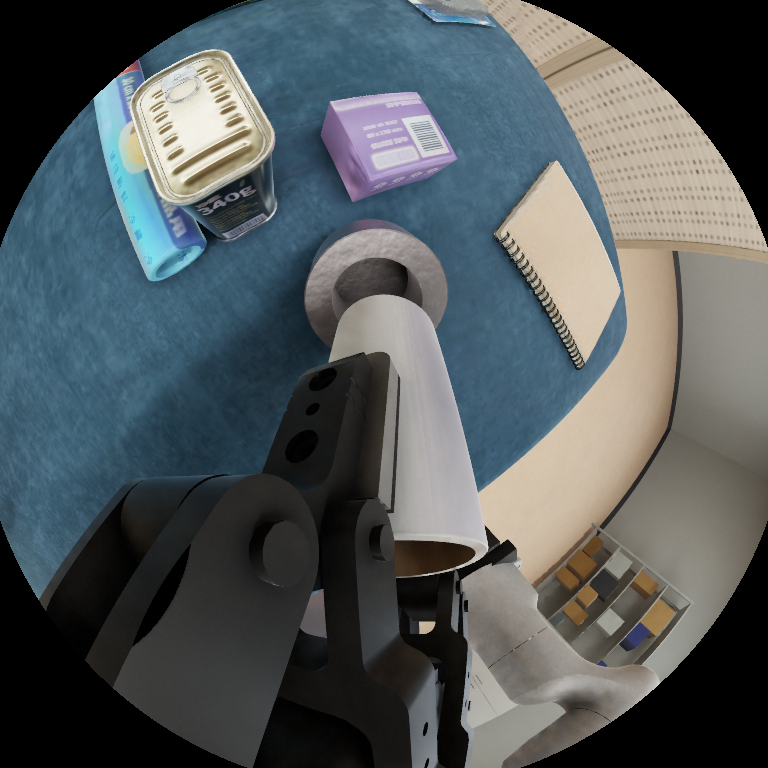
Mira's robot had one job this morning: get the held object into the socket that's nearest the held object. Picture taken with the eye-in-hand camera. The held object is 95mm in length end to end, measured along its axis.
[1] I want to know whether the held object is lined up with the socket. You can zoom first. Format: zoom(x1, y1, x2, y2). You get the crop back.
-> zoom(200, 120, 660, 580)
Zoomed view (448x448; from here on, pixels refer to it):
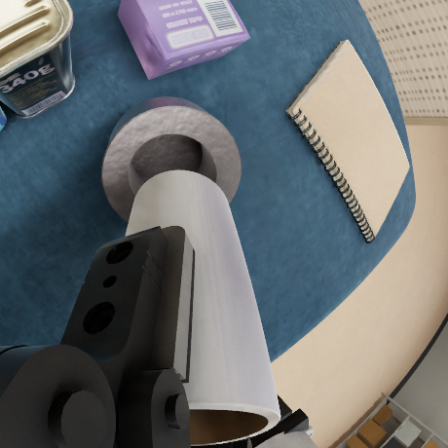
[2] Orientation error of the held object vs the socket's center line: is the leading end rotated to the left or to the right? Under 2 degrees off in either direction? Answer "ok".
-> Right
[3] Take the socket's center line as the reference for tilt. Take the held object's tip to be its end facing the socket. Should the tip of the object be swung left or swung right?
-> It should be swung left.
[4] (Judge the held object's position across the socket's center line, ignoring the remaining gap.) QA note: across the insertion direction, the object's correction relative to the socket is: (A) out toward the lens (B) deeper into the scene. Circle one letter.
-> A
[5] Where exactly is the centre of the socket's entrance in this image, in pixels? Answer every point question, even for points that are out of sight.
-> (173, 177)
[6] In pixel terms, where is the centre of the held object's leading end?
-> (181, 215)
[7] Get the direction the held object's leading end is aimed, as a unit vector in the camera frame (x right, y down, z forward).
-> [-0.01, -0.66, 0.75]
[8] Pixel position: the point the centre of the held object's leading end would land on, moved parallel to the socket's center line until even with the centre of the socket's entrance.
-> (174, 188)
